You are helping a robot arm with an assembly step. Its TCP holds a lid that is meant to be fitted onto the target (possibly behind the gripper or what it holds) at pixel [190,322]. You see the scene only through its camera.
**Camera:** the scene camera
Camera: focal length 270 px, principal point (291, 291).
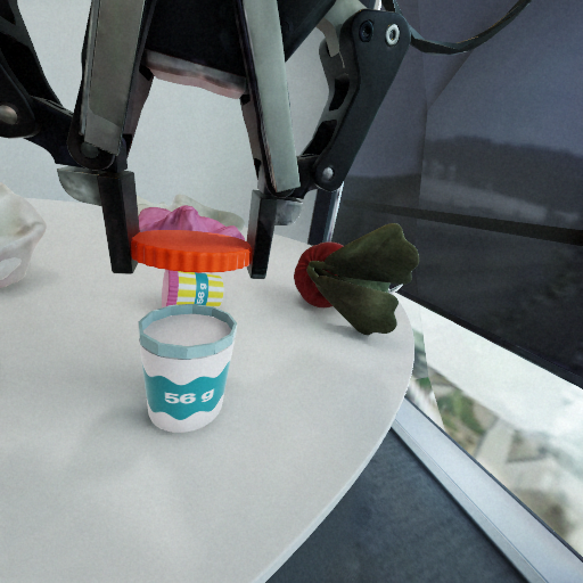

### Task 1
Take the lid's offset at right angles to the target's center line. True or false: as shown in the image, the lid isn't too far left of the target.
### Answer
True

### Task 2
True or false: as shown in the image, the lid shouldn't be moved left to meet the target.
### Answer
False

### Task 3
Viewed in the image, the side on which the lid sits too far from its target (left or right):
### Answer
Right
